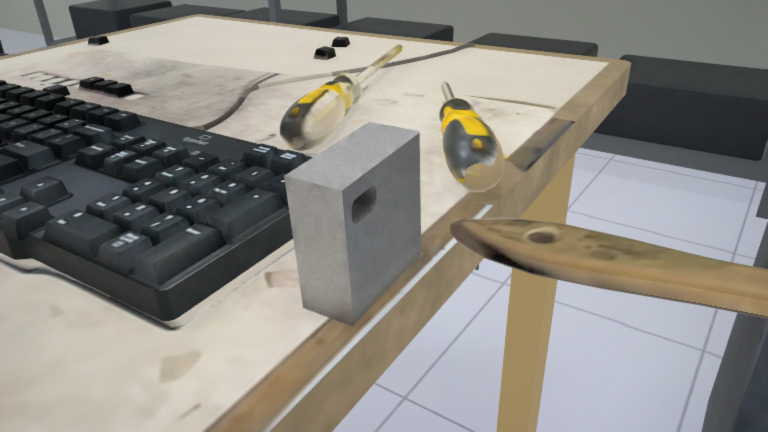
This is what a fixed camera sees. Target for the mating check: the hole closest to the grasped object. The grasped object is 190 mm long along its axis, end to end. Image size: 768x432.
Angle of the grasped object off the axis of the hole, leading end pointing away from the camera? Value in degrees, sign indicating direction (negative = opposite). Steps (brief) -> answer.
If it were straight, the grasped object would be seen about 69° from end-on
It's seen about 57° from end-on
Its tail end leans 69 - 57 = 12° closer to the camera, so its leading end points farther from the camera
Answer: 12
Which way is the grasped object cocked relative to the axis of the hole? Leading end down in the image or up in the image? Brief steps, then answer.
Leading end at [452, 228]
50 mm back along its center line: [600, 256]
If it were straight, that would be at [606, 268]
The difference has a component of 10.6 px up in the image
At about 3.48 px/mm, that's 10.6 / 3.48 = 3.0 mm
Its tail end leans asin(3.0 / 50) = 3° that way, so its leading end points down in the image
Answer: Down
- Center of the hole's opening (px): [364, 204]
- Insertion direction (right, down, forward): [-0.86, -0.23, 0.46]
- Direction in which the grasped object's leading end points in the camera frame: [-0.76, -0.14, 0.63]
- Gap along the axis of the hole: 34.7 mm
